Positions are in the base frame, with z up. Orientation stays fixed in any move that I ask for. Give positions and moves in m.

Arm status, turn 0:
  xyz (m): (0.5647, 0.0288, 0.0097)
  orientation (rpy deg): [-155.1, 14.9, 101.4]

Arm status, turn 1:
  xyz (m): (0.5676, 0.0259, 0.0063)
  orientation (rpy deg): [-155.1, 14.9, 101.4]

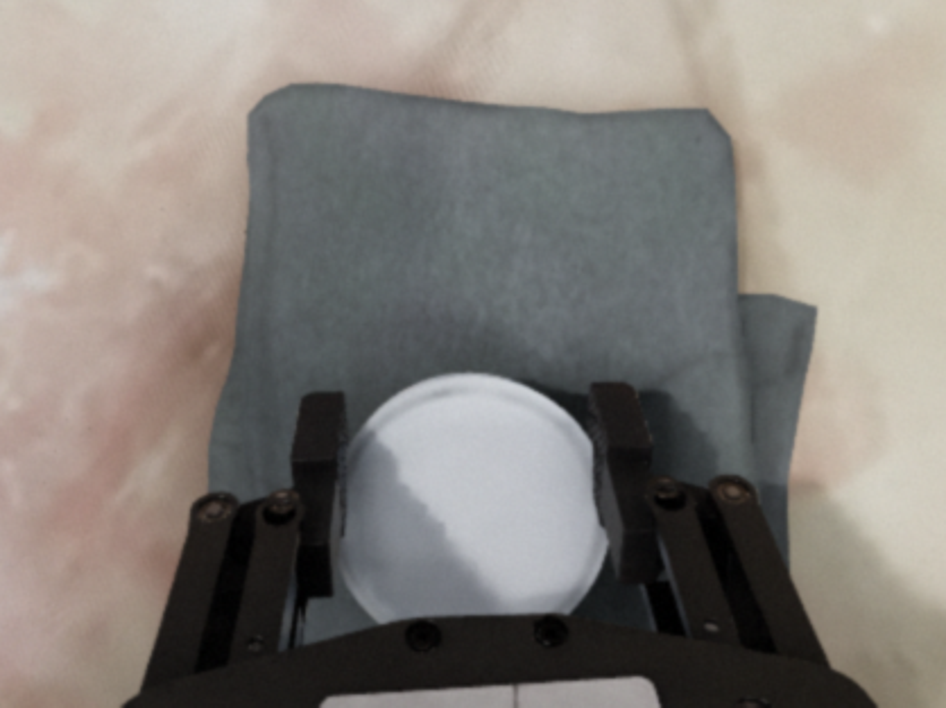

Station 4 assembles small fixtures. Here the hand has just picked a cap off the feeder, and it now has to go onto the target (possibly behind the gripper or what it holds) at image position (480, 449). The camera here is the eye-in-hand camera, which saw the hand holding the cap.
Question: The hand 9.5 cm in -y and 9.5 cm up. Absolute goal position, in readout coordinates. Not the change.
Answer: (0.5676, -0.0691, 0.1013)
